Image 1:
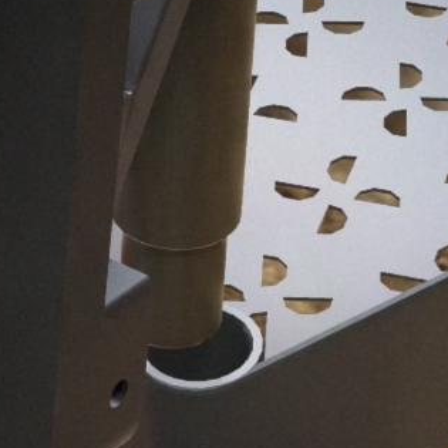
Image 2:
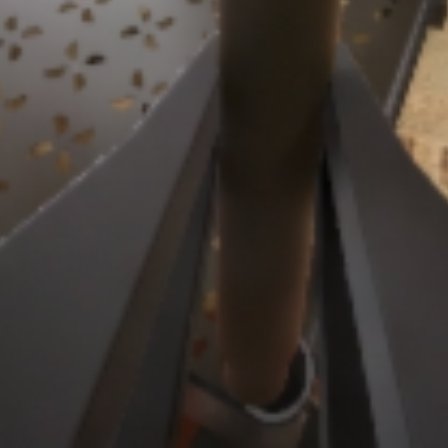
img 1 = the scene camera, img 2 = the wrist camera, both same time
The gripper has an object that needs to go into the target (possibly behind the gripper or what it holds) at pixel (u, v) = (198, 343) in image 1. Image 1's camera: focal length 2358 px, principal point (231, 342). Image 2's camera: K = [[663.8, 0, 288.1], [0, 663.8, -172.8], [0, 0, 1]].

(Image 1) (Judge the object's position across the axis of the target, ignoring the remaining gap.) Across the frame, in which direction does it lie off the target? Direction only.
left
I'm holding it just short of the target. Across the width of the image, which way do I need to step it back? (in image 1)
To the right.
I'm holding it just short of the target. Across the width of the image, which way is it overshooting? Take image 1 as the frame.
To the left.
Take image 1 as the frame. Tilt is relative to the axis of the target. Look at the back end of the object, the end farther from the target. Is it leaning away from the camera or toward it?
Away
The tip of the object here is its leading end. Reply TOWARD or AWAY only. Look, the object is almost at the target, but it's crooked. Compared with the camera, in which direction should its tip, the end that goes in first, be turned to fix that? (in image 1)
AWAY
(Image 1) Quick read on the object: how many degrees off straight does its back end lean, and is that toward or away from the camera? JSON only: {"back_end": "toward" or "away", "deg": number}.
{"back_end": "away", "deg": 4}
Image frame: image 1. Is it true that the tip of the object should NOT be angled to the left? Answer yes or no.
yes
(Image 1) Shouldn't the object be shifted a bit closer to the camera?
Yes
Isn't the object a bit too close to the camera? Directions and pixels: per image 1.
No
